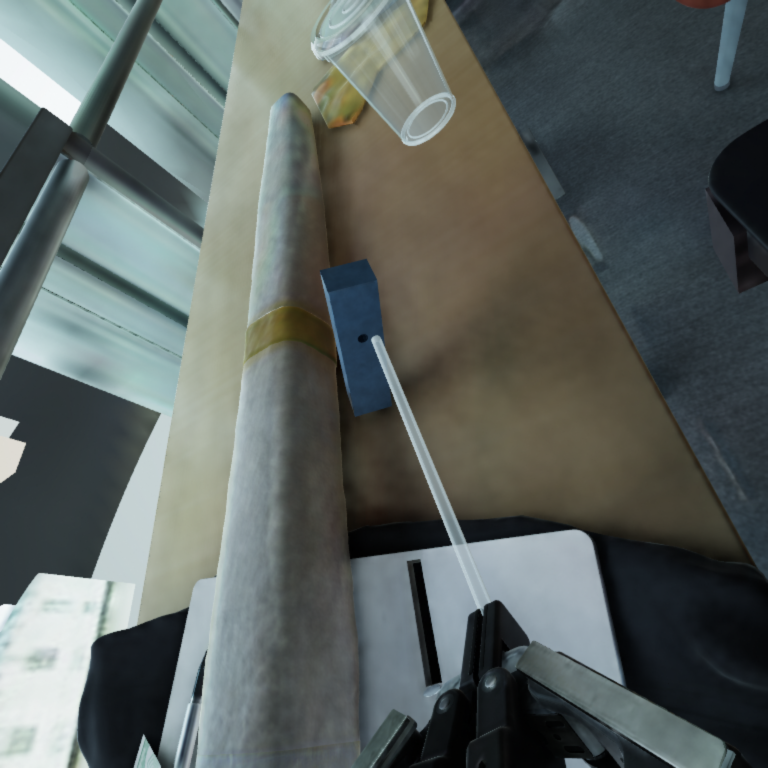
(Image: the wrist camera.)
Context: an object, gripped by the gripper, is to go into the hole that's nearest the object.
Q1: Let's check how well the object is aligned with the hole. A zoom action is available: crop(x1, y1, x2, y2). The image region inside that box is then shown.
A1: crop(300, 290, 400, 390)
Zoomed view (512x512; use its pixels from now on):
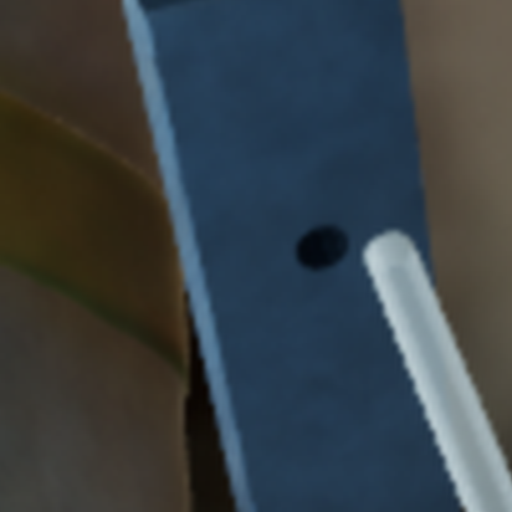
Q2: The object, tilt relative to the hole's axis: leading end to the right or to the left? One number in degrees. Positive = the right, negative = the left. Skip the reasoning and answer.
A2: 1
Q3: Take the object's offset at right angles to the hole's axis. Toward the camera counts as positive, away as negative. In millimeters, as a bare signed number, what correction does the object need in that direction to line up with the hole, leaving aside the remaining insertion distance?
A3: 3.7
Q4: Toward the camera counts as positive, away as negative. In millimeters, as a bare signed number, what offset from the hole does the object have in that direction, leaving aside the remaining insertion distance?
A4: -3.7
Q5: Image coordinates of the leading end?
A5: (389, 251)
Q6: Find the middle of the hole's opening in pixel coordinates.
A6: (322, 248)
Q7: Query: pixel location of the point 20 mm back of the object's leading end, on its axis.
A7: (435, 364)
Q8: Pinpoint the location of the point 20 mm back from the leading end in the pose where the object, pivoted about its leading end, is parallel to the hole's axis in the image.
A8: (438, 361)
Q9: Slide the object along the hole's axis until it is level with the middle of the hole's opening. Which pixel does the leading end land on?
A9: (386, 244)
